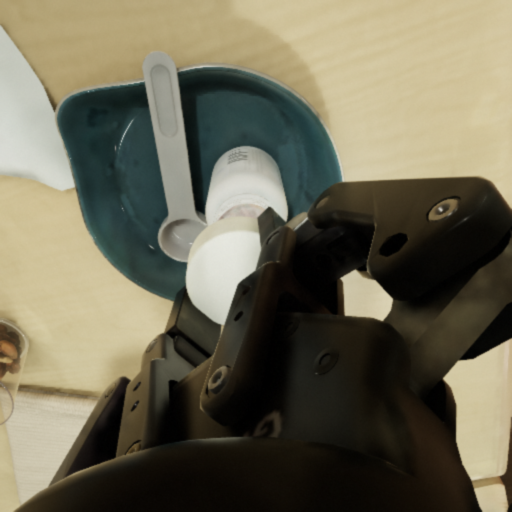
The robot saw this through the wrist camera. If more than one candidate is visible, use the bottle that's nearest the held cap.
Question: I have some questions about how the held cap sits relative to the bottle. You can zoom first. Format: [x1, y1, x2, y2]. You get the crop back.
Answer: [120, 90, 390, 360]
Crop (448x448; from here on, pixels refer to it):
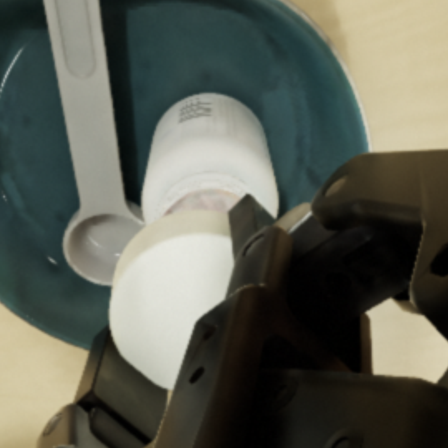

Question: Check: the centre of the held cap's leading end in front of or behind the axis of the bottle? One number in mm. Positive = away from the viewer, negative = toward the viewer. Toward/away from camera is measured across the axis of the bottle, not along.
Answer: -12.3

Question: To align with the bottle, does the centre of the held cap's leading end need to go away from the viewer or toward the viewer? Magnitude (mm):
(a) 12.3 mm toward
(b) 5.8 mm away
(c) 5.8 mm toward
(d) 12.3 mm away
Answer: d

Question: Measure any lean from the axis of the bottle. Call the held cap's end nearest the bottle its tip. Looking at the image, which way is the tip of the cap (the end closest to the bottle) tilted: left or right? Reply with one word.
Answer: left

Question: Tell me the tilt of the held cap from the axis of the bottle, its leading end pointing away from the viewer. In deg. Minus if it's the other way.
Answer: 7

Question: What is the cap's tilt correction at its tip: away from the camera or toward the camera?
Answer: The tip needs 7° toward the camera.
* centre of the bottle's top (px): [210, 240]
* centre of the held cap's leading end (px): [197, 288]
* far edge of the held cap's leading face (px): [198, 360]
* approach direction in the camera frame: [-0.03, -0.52, 0.85]
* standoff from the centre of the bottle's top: 49.6 mm
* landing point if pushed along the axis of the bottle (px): [199, 207]
